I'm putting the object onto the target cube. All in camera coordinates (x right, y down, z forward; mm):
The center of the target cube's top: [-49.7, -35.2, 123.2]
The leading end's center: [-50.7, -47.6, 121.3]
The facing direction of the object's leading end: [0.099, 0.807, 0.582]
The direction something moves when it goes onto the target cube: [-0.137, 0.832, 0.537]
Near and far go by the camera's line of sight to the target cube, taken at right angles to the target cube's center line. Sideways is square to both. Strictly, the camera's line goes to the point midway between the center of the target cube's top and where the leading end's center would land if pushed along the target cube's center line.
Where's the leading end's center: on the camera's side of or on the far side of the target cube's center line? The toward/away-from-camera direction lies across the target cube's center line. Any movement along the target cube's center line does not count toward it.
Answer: far side
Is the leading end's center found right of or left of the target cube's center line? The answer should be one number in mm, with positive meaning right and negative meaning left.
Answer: -0.6
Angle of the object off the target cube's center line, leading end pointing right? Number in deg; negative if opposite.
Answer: 13.8
